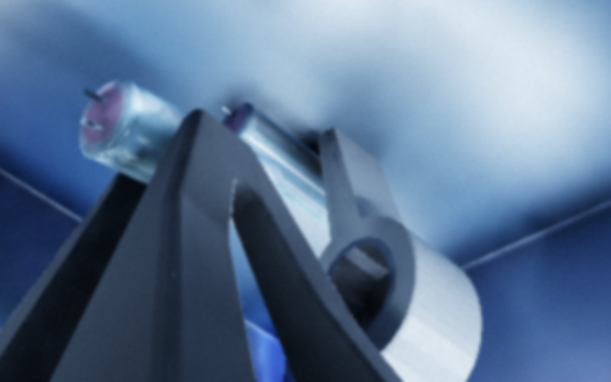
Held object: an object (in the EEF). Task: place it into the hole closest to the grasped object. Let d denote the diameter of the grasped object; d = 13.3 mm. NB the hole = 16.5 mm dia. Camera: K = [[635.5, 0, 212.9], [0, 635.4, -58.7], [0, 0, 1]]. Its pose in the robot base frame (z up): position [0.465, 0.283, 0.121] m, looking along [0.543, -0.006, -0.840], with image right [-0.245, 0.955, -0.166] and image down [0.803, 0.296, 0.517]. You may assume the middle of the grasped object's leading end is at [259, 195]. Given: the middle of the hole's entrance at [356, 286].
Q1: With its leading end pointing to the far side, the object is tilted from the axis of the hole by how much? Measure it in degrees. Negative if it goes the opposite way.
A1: 18
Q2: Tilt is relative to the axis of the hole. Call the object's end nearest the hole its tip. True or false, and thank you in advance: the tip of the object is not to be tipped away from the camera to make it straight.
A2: True
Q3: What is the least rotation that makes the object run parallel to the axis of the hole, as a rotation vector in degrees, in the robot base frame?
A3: [15, -7, 9]
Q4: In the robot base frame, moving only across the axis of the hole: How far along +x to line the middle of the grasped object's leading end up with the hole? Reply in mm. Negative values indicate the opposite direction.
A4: -2.5
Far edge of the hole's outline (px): [333, 269]
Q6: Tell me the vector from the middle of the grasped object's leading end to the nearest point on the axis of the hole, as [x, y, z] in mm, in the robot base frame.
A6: [-2.5, 1.2, 7.2]
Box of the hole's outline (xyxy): [324, 244, 390, 332]
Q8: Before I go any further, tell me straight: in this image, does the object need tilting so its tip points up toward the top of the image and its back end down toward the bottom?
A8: No
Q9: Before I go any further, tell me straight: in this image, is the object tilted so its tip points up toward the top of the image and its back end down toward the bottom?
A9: Yes
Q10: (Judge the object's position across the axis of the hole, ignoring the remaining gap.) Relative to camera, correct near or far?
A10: Near
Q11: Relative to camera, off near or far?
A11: Far
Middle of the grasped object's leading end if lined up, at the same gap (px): [265, 223]
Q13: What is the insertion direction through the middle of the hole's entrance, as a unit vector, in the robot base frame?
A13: [0.43, 0.90, 0.00]
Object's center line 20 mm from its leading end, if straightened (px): [181, 140]
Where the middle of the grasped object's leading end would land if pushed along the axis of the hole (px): [345, 256]
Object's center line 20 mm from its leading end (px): [189, 159]
